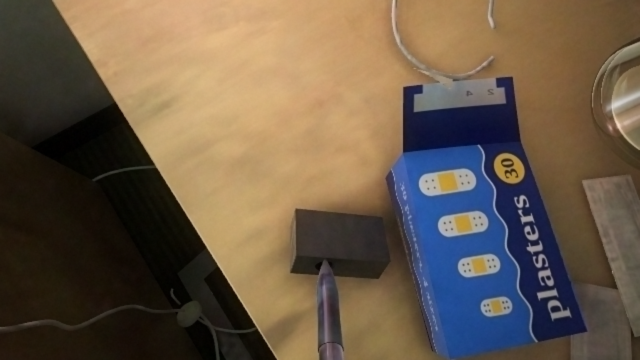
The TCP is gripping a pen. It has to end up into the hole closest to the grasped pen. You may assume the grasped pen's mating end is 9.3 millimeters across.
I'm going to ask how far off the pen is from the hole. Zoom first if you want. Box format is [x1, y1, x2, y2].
[290, 230, 390, 330]
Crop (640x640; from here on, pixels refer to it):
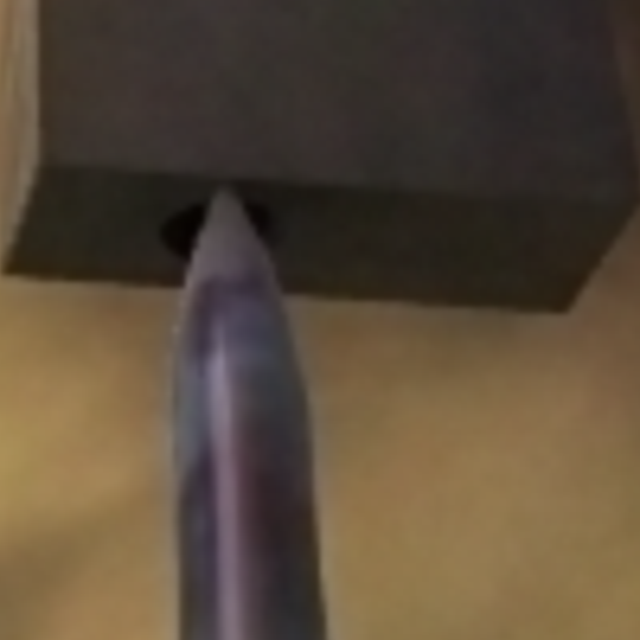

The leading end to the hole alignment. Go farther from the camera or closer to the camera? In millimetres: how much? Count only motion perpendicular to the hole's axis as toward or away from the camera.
7.0 mm farther

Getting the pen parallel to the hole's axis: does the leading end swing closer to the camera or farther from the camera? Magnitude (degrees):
17.2 degrees closer

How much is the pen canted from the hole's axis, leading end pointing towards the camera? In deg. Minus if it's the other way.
-17.2

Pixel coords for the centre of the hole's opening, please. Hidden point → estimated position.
[223, 232]

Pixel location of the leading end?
[225, 195]

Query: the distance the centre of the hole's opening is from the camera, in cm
21.1 cm

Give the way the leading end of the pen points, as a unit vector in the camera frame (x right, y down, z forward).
[-0.03, -0.52, 0.85]

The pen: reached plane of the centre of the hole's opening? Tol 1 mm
yes

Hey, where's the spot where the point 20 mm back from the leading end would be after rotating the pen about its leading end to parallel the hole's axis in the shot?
[242, 439]

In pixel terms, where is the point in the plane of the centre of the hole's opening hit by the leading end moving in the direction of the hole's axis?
[224, 186]

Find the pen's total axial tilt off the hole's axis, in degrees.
17.2
